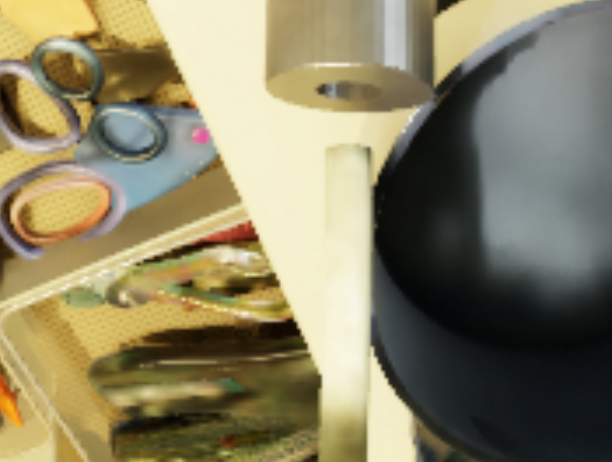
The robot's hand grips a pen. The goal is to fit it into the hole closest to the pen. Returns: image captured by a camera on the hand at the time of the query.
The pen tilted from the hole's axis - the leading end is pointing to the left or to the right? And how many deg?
Left, 1°

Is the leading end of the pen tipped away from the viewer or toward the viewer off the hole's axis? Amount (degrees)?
Toward, 2°

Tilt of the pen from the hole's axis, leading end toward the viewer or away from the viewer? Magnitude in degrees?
Toward, 2°

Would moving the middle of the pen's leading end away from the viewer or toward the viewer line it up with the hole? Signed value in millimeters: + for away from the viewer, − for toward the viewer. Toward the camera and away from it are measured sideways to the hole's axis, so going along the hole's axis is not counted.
-8.5

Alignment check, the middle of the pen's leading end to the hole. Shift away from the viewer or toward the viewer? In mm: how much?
Toward, 8.5 mm
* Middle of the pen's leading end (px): (348, 147)
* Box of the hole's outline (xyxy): [315, 81, 383, 100]
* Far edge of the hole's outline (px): (349, 100)

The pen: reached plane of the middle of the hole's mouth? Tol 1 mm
No
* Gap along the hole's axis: 7.5 mm
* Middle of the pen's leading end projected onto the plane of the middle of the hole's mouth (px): (349, 105)
